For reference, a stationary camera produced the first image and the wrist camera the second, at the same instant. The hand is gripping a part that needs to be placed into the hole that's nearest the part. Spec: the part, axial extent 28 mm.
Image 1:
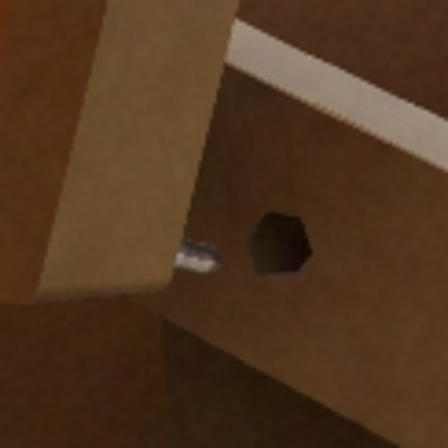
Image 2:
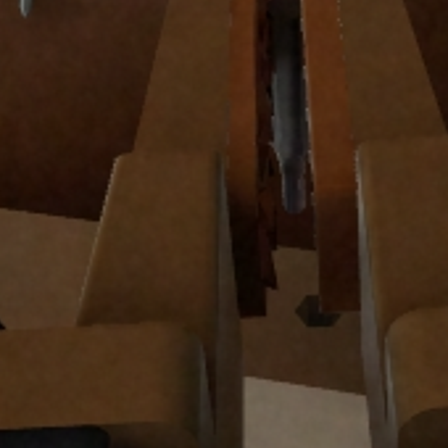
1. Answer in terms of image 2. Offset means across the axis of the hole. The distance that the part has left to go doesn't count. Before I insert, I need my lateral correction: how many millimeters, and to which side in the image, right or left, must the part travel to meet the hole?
2.0 mm, right
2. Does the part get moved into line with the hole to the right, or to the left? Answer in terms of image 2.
right
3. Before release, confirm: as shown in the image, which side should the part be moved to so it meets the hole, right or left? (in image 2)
Right
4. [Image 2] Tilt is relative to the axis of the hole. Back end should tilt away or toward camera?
away
